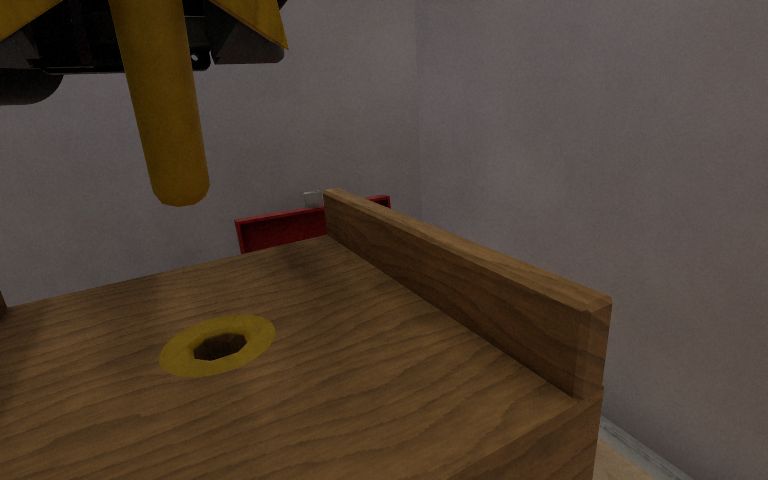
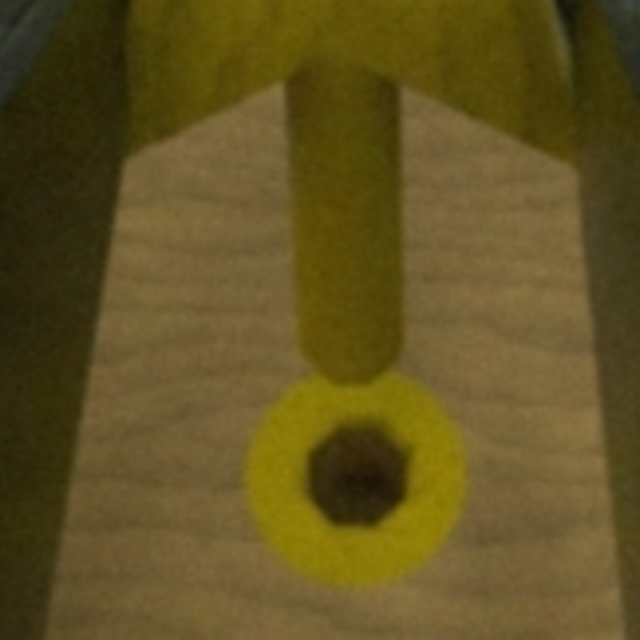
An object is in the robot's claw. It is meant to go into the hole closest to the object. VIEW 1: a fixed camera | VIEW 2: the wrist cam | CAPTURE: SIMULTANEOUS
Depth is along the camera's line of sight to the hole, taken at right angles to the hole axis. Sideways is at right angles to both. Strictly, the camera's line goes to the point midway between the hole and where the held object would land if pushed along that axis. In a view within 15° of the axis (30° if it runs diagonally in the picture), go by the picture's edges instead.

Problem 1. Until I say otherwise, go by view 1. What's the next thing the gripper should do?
Swing the object's top 15 degrees away from the viewer, pivoting on its leading end. Shift the object 0.6 mm to the right and 2.6 mm toward the viewer. Then push it straight in.
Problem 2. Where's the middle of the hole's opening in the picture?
(219, 342)
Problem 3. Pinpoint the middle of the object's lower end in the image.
(183, 198)
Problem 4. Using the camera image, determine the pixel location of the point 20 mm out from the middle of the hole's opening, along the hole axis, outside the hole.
(200, 257)
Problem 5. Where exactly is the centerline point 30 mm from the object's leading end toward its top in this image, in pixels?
(151, 30)
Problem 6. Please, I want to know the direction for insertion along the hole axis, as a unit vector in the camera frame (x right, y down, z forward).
[0.06, 0.94, 0.33]
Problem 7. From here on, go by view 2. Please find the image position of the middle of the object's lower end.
(352, 354)
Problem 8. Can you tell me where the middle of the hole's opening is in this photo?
(356, 471)
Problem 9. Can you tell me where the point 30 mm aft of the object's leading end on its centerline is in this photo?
(343, 112)
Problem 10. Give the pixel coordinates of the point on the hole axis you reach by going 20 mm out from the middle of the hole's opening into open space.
(351, 385)
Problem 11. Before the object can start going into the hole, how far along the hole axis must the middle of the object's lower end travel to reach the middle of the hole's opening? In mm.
31.9 mm
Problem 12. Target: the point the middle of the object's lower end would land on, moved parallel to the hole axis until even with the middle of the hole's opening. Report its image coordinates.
(359, 496)
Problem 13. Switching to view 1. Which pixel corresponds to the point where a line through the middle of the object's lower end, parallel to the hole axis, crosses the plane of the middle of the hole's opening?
(215, 337)
